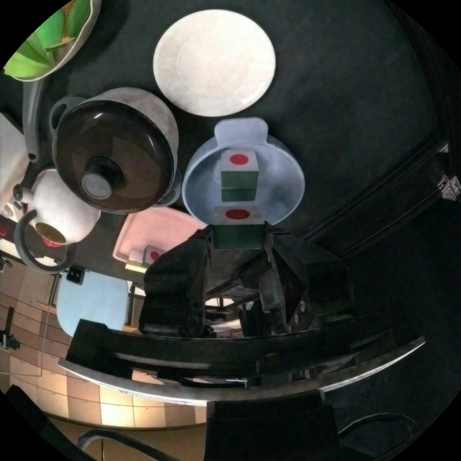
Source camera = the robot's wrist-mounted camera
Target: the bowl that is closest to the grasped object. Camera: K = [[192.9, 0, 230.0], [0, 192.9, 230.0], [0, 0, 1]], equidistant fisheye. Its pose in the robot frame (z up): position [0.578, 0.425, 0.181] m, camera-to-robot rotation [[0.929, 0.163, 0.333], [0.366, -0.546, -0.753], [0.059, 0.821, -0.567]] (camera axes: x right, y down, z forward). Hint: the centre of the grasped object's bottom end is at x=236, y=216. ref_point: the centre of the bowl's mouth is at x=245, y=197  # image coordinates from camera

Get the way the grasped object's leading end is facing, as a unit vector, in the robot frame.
[0.19, -0.42, -0.89]
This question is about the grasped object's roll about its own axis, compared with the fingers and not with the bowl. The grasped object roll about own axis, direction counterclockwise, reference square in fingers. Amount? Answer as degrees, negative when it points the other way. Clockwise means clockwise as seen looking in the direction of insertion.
0
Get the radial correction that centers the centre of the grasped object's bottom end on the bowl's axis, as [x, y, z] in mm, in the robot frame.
[9.8, 3.7, 0.0]
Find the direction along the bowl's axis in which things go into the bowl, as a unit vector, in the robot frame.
[0.00, 0.00, -1.00]
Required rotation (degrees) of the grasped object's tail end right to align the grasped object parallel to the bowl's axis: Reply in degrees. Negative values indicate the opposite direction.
-2
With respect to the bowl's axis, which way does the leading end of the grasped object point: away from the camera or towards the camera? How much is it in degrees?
away, 27 degrees
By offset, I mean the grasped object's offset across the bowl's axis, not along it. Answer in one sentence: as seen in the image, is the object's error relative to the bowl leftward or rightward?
Its error is leftward.
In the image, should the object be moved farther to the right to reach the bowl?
Yes
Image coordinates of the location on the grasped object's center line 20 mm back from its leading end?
x=237, y=227
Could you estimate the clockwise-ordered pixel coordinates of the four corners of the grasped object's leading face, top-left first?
x=215, y=206, x=257, y=205, x=255, y=226, x=215, y=227
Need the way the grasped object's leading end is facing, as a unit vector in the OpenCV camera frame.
[-0.03, -0.47, 0.88]
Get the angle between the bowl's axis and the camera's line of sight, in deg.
46 degrees
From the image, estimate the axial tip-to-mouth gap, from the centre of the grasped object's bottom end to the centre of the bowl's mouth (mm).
23.4 mm
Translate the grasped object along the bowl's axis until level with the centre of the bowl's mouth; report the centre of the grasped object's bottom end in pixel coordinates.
x=234, y=197
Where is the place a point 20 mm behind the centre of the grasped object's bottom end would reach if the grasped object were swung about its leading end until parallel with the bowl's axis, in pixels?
x=238, y=236
